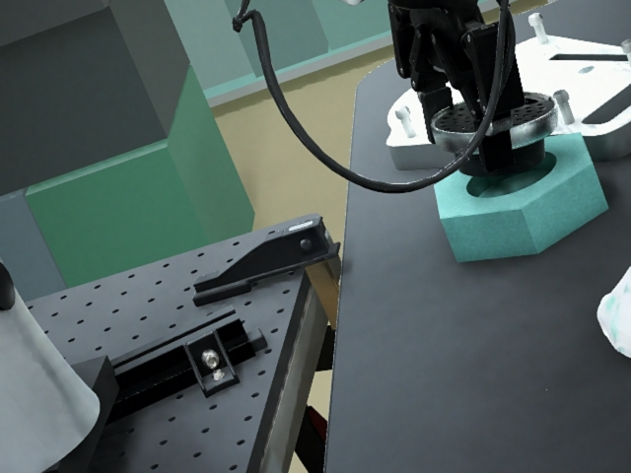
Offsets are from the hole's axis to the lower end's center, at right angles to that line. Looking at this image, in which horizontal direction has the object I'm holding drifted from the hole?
To the left.
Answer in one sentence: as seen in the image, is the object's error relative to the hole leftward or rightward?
Its error is leftward.
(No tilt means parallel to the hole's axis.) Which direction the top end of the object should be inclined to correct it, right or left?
It should be inclined to the left.
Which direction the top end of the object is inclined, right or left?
It is inclined to the right.
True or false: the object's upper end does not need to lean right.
true
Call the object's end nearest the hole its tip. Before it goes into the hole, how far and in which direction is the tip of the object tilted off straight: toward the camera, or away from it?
3.6° toward the camera
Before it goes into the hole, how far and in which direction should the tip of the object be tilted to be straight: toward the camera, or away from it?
3.6° away from the camera
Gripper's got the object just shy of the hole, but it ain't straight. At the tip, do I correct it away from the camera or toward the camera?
Away
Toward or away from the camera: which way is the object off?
Away from the camera
